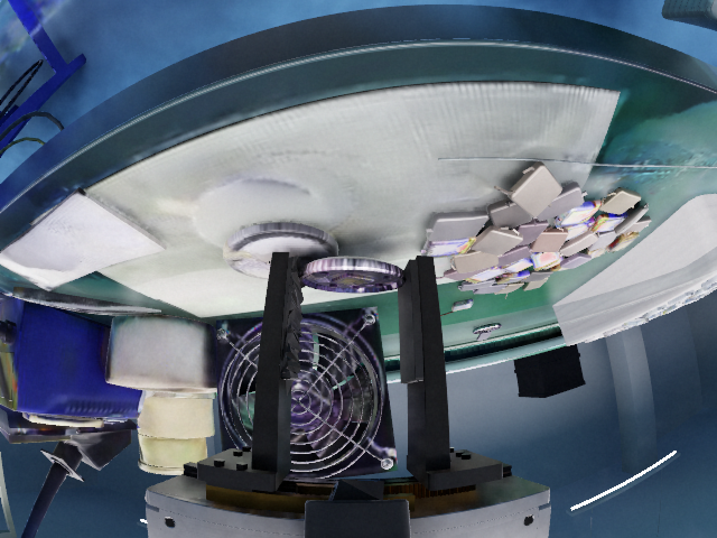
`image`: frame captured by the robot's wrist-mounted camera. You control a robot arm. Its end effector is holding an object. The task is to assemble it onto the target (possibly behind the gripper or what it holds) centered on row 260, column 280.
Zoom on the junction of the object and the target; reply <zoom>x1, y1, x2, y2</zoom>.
<zoom>130, 20, 540, 430</zoom>
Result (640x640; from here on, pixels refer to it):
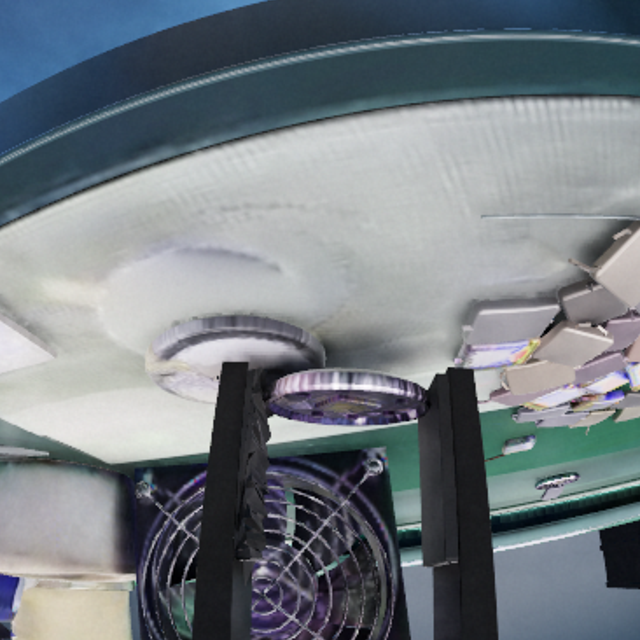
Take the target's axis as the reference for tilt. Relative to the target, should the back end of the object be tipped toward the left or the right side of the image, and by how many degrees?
Toward the right side, 7 degrees
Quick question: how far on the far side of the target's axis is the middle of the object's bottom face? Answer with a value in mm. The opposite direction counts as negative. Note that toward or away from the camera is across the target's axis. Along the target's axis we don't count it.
-4
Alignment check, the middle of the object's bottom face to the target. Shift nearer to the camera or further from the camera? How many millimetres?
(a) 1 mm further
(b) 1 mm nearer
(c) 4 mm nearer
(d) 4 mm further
d
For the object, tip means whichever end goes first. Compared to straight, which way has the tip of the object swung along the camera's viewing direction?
Toward the camera
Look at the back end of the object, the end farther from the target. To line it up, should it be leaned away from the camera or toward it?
Toward it
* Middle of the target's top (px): [235, 374]
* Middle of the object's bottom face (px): [347, 386]
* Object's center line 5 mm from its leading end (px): [346, 405]
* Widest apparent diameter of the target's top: 179 px
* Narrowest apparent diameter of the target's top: 78 px
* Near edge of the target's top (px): [221, 329]
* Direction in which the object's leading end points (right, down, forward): [0.02, -0.96, 0.26]
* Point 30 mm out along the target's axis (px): [238, 481]
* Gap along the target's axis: 8 mm
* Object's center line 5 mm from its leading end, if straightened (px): [349, 404]
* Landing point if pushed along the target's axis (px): [344, 360]
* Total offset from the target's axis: 30 mm
